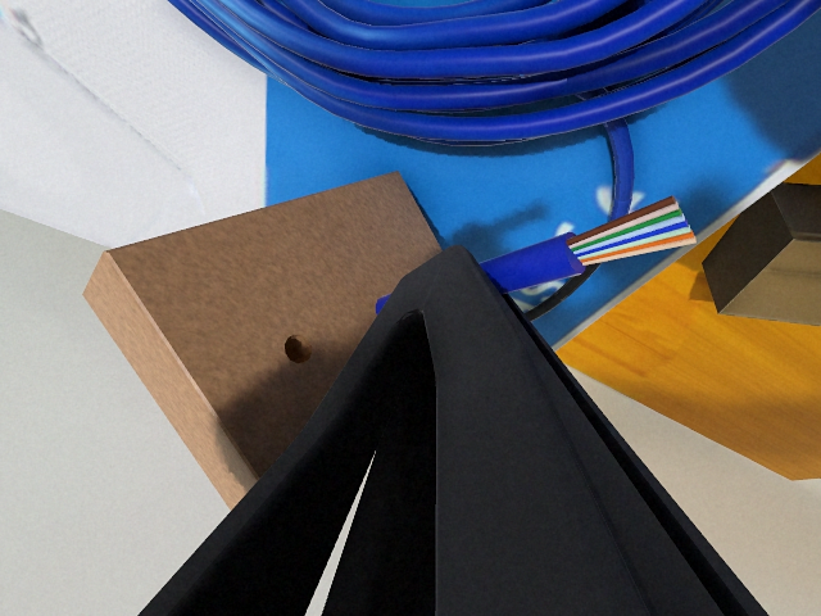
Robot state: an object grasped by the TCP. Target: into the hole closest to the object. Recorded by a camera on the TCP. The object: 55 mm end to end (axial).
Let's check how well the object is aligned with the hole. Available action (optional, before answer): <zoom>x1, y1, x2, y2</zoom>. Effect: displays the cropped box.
<zoom>260, 260, 430, 430</zoom>
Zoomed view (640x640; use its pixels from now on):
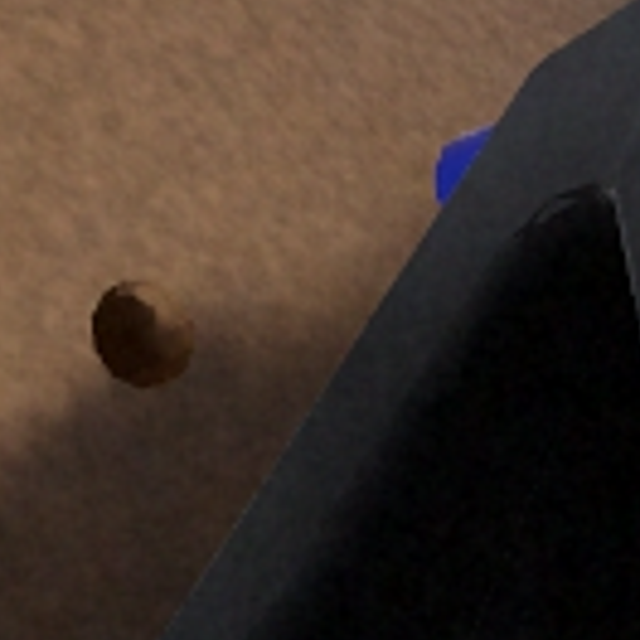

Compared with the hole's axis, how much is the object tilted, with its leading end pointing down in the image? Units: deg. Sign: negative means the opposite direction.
-5

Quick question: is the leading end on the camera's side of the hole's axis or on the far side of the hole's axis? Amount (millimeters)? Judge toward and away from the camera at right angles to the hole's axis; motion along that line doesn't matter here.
2.0 mm to the far side
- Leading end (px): [477, 186]
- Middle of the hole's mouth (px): [144, 333]
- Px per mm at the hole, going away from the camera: 12.5
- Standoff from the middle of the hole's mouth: 33.3 mm
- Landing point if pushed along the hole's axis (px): [168, 328]
